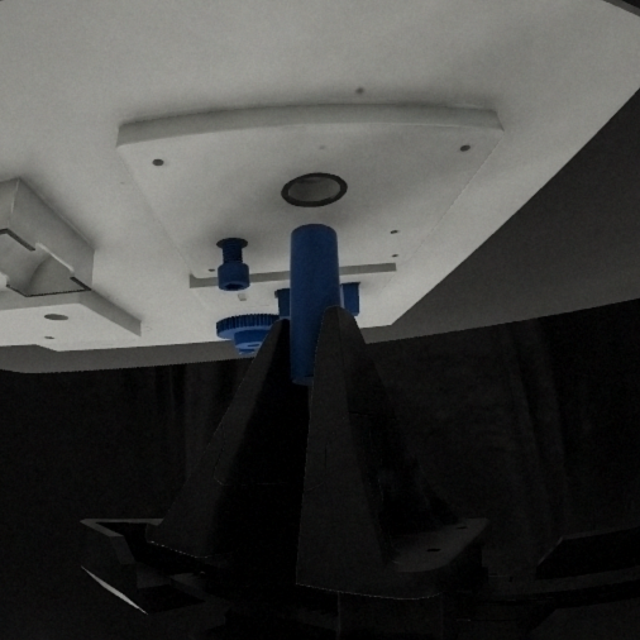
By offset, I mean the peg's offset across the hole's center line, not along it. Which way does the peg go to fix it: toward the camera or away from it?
Toward the camera, 10.3 mm.
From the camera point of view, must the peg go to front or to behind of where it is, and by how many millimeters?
To front, 10.3 mm
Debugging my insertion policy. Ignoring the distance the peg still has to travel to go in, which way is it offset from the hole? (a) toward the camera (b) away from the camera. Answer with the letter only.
b
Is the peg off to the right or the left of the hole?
It's off to the left.
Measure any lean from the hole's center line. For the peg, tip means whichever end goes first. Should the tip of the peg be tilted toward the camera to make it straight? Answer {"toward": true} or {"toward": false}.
{"toward": true}
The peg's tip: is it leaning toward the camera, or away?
away
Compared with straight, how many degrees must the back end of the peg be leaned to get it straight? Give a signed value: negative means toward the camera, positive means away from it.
+8°
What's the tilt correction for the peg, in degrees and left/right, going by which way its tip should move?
5° left
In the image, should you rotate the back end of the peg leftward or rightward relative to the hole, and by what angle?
Rightward, 5°
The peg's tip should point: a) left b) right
a
